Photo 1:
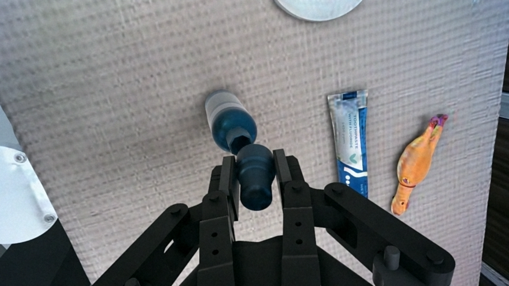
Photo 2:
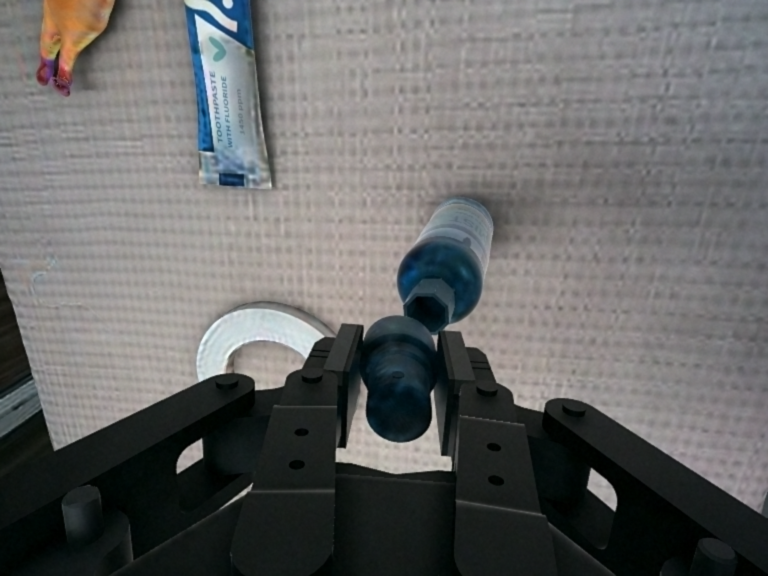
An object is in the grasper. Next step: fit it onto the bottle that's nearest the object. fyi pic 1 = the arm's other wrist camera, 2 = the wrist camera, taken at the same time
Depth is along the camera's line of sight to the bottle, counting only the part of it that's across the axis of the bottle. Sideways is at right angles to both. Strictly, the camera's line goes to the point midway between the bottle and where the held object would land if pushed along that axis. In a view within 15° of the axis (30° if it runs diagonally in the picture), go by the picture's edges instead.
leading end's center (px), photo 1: [255, 159]
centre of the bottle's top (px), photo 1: [241, 145]
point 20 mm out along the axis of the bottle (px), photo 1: [246, 155]
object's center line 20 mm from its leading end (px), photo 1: [256, 176]
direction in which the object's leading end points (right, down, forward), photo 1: [-0.04, -0.46, 0.89]
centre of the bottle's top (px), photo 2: [425, 314]
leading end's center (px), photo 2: [399, 348]
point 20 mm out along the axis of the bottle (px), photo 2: [416, 338]
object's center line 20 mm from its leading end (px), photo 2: [397, 375]
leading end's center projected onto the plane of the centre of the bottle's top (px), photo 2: [415, 313]
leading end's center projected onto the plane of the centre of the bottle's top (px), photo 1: [246, 144]
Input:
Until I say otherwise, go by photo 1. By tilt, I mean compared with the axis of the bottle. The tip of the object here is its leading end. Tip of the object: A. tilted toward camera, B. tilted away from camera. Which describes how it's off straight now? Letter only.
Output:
A
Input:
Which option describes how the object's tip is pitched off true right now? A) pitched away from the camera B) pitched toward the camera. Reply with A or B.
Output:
B
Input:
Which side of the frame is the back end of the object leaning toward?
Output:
Left
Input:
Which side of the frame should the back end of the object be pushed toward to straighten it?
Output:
Right
